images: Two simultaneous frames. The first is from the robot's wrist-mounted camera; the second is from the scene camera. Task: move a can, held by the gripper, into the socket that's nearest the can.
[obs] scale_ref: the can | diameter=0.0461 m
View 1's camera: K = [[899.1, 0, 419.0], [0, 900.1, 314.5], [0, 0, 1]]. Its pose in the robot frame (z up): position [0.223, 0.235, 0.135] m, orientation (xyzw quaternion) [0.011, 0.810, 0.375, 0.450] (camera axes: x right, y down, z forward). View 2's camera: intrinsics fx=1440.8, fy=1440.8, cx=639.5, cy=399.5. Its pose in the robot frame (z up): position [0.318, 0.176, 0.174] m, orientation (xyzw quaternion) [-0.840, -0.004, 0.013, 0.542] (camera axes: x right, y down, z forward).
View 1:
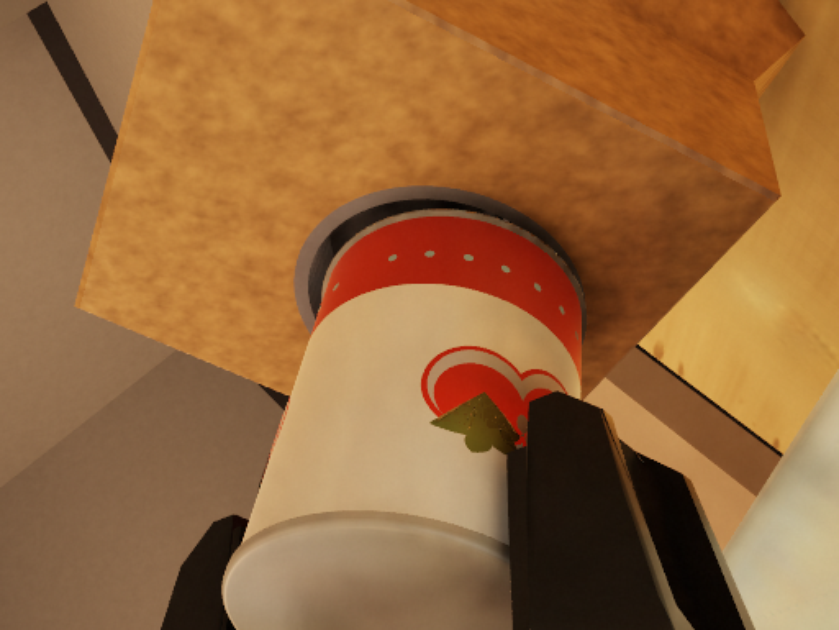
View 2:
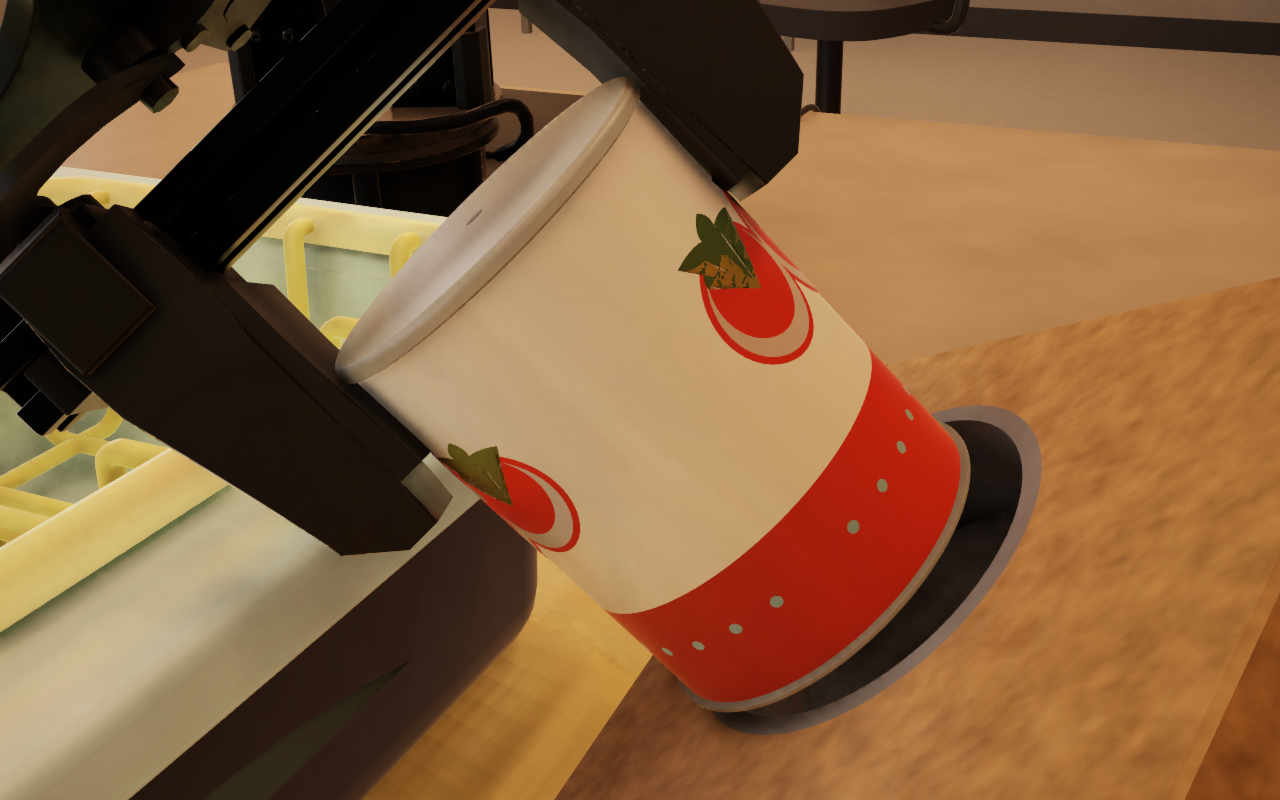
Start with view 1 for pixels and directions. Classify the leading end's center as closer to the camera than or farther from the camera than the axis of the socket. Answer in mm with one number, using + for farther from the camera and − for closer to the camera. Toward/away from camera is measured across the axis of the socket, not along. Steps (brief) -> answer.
View 1: leading end at [452, 316], socket at [437, 307]
View 2: leading end at [817, 559], socket at [860, 560]
Let g be the gap along the axis, d the offset away from view 1's camera, and s the offset to the right in view 1
s ≈ 2.9 mm
In view 1 it looks 1.0 mm out along the axis: 0.68 g + 0.73 d - 0.01 s = 1.0
In view 2 it looks -3.8 mm across the axis (right is positive): 0.69 d - 0.72 s = -3.8
Solving: g = 4.2 mm, d = -2.5 mm
Final answer: -2.5
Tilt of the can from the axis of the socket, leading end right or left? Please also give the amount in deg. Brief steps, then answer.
Leading end at [452, 316]
50 mm back along its center line: [409, 569]
If it were straight, that would be at [405, 569]
The difference has a component of 3.5 px right
At about 7.47 px/mm, that's 3.5 / 7.47 = 0.5 mm
Its back end leans asin(0.5 / 50) = 1° that way, so its leading end points left
Final answer: 1 deg left
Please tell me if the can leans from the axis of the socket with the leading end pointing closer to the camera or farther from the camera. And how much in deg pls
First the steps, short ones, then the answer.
Leading end at [452, 316]
50 mm back along its center line: [409, 569]
If it were straight, that would be at [405, 569]
The difference has a component of 1.0 px closer to the camera
At about 3.94 px/mm, that's 1.0 / 3.94 = 0.3 mm
Its back end leans asin(0.3 / 50) = 0° that way
Final answer: 0 deg
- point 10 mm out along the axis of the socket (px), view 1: [429, 346]
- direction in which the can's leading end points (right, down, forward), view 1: [0.14, -0.67, 0.72]
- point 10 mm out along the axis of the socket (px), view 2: [809, 507]
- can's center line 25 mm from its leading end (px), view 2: [681, 424]
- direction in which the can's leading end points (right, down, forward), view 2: [0.68, 0.67, 0.29]
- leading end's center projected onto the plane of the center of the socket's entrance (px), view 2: [838, 580]
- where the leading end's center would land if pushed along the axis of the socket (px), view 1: [455, 301]
